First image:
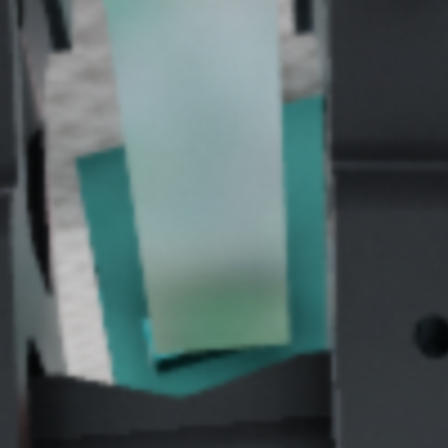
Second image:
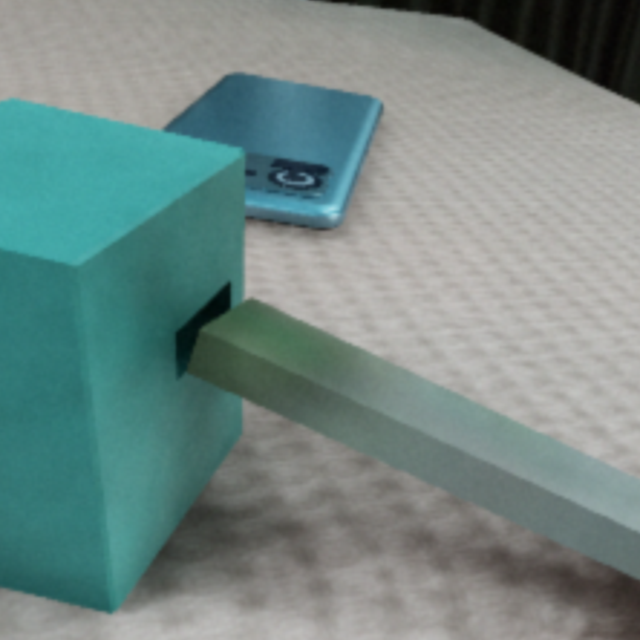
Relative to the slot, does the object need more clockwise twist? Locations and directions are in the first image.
No.
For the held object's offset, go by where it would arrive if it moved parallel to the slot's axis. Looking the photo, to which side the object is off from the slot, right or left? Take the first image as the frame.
Right
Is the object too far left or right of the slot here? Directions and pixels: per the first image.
right
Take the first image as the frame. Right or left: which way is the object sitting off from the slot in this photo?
right
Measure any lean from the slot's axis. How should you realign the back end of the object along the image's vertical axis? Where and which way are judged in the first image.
Tilt it down
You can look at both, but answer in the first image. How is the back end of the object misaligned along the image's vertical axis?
Tilted up
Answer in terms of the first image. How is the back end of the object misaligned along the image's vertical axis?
Tilted up
